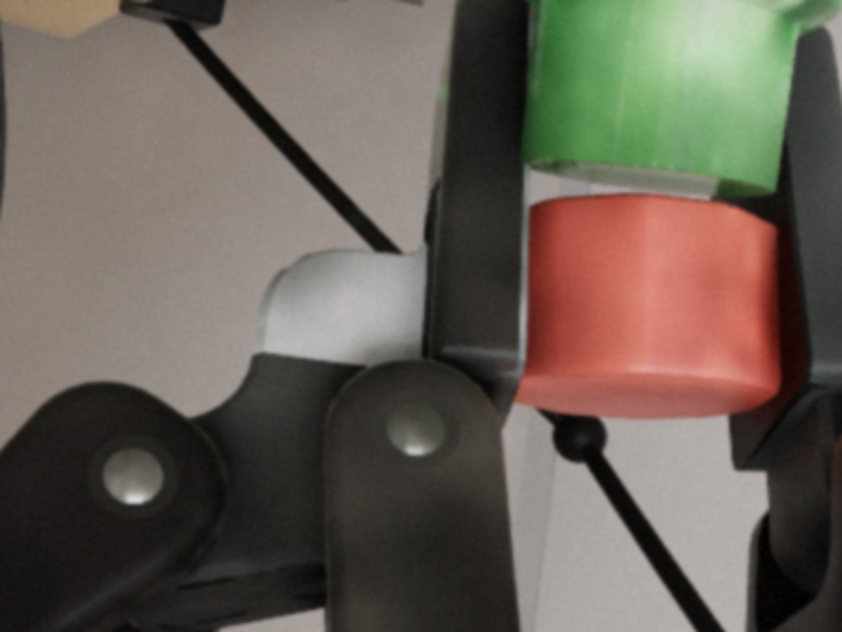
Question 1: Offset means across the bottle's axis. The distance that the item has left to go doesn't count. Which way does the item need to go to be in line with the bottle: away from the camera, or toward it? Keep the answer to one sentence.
It needs to go toward the camera.
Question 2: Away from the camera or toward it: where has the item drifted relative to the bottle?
Away from it
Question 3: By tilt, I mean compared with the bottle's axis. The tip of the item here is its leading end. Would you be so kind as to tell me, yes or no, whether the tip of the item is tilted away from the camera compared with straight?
Yes
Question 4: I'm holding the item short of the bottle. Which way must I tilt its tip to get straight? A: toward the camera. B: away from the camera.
A
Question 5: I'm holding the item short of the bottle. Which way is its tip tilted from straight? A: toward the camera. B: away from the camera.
B
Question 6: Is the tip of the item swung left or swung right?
It's swung left.
